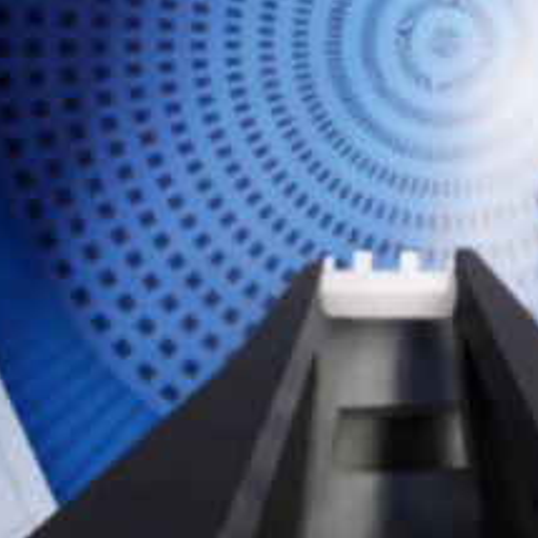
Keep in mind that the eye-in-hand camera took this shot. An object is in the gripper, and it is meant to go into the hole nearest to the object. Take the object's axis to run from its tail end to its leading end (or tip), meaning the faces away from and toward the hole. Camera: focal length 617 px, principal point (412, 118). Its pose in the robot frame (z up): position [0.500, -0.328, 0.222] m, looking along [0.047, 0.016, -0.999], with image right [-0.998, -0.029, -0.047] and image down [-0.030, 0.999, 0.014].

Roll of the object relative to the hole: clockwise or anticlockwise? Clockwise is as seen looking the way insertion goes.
Clockwise
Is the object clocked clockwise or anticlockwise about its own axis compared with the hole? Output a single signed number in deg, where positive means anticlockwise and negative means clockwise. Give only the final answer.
-3
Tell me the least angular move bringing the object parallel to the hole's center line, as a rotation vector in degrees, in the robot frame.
[1, -1, 0]
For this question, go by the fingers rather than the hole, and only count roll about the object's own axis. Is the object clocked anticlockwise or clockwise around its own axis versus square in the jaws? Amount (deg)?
Clockwise, 1°
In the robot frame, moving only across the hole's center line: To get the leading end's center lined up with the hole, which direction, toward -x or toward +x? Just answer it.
-x
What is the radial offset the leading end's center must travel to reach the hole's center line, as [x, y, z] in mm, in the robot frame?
[-5.8, 16.3, 12.8]
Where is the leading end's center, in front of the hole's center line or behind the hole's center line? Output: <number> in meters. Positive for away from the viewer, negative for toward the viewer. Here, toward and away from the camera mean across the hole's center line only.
0.0204
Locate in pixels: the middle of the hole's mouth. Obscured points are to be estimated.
(410, 436)
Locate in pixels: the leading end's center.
(388, 302)
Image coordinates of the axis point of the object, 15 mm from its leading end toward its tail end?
(388, 270)
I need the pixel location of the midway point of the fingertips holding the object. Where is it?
(389, 280)
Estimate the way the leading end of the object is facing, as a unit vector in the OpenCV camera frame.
[-0.03, 0.60, 0.80]
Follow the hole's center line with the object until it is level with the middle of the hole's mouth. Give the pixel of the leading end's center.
(387, 321)
